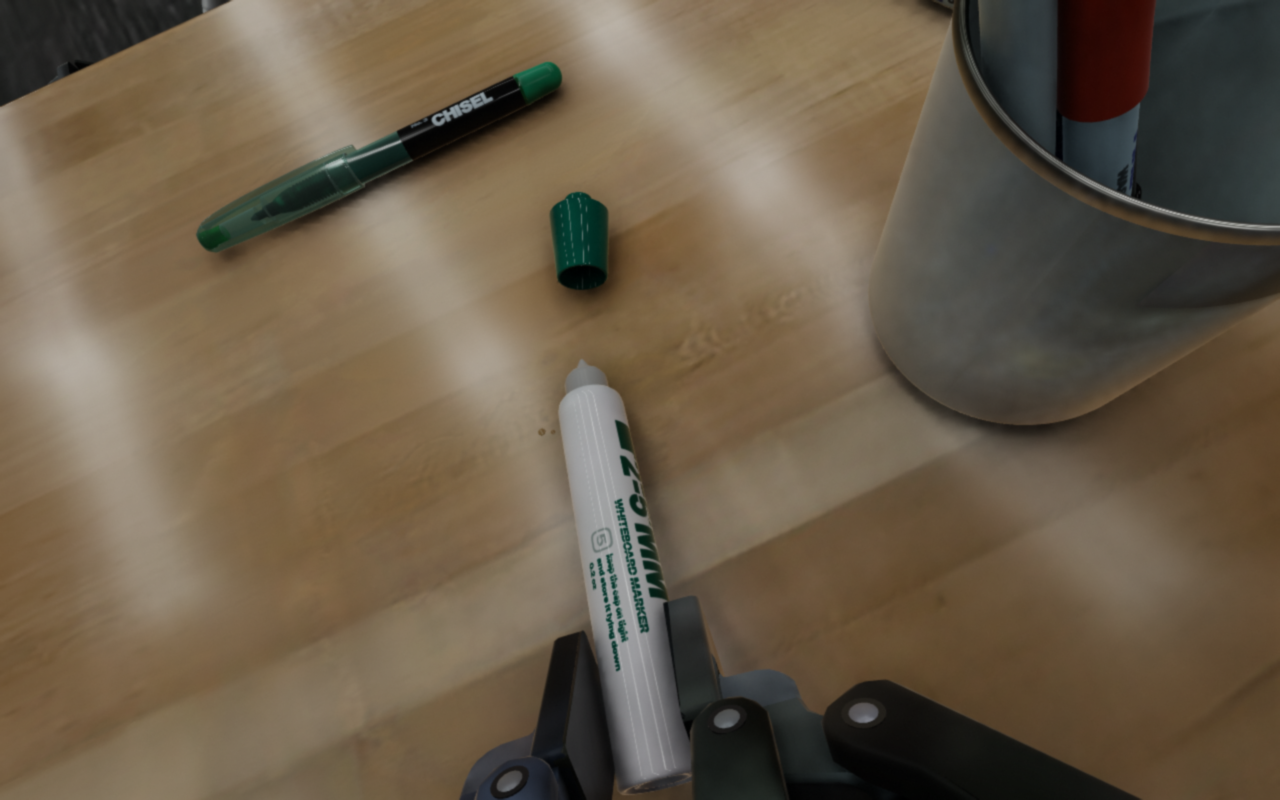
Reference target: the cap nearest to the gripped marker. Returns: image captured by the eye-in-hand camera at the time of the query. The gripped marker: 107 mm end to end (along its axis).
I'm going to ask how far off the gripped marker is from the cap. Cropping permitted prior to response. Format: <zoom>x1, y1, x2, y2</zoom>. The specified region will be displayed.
<zoom>390, 180, 770, 560</zoom>
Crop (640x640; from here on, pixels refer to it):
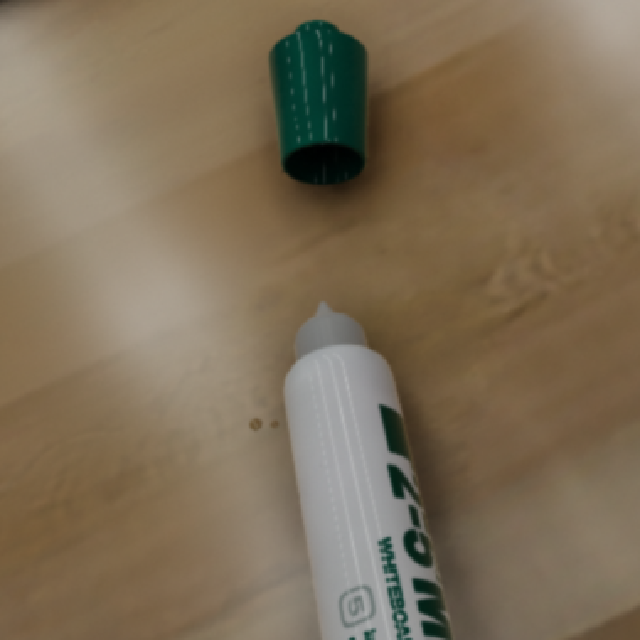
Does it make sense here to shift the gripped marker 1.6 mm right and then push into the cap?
Not yet. Swing the gripped marker's tail end 6.2° left and 17.2° to the far side, pivoting on its leading end. Then make that move, and push it straight in.
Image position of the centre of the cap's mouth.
(324, 164)
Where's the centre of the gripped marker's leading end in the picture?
(322, 304)
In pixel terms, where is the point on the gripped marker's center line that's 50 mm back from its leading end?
(374, 568)
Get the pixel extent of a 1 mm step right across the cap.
5.7
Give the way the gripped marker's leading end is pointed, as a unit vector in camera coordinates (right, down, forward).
[-0.20, -0.79, 0.59]
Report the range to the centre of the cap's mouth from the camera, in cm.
20.3 cm
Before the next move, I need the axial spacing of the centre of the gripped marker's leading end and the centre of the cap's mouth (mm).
26.3 mm
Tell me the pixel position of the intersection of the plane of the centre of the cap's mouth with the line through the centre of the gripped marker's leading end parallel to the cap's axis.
(315, 166)
